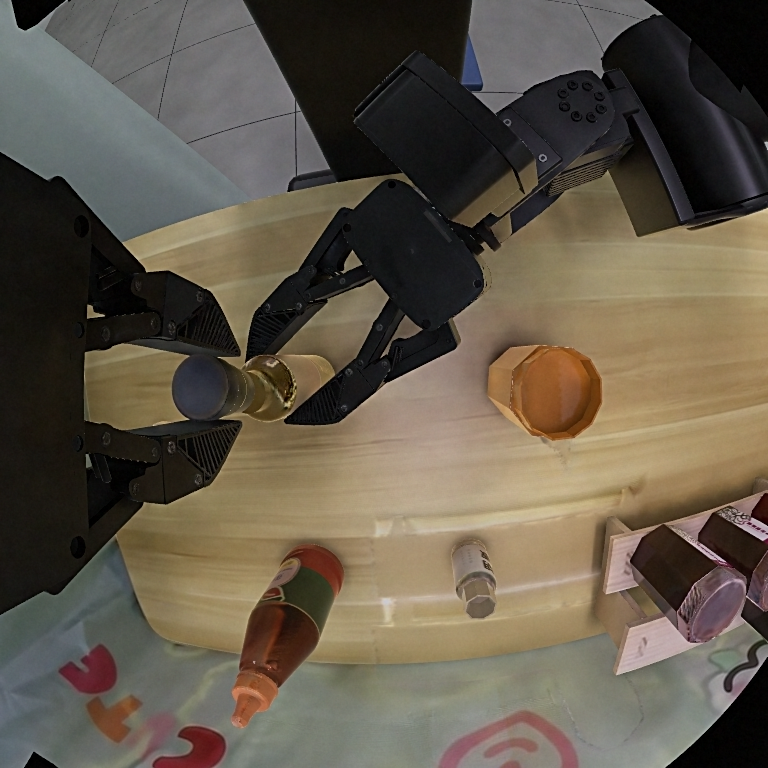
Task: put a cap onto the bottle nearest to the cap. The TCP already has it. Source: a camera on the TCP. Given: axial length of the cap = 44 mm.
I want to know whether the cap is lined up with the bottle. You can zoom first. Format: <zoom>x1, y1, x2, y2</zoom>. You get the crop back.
<zoom>160, 320, 290, 450</zoom>
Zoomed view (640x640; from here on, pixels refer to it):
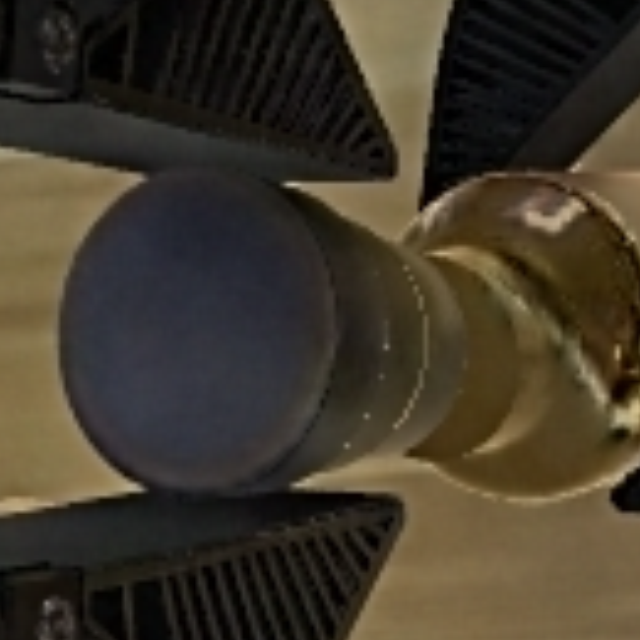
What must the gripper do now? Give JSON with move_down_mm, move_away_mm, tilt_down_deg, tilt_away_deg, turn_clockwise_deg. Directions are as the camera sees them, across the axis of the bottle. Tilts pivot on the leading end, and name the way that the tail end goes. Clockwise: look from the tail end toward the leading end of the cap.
{"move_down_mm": 2.6, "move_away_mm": -5.4, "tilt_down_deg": 6, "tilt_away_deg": 5, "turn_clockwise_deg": 0}
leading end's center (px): (366, 349)
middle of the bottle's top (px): (427, 358)
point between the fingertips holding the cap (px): (289, 334)
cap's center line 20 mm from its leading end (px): (295, 344)
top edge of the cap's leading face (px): (349, 239)
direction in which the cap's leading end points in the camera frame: [0.02, 0.05, 1.00]
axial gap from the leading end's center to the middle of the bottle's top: 0.5 cm
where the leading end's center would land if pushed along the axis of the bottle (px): (384, 345)
